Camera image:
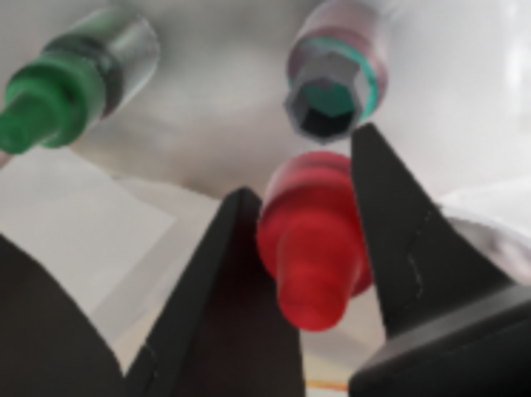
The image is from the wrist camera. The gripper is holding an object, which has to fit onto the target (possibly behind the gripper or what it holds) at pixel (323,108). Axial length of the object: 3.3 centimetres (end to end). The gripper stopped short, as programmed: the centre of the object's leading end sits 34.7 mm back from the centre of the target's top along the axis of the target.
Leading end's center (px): [327, 204]
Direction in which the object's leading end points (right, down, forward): [0.10, -0.36, 0.93]
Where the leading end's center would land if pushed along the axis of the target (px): [353, 130]
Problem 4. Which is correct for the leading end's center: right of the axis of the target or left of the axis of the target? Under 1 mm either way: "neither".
Right
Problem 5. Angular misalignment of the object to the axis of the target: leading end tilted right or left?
Left
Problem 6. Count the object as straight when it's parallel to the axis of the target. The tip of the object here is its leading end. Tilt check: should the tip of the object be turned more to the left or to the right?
right
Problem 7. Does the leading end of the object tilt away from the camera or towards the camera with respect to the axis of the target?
Away
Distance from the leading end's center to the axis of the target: 8 mm
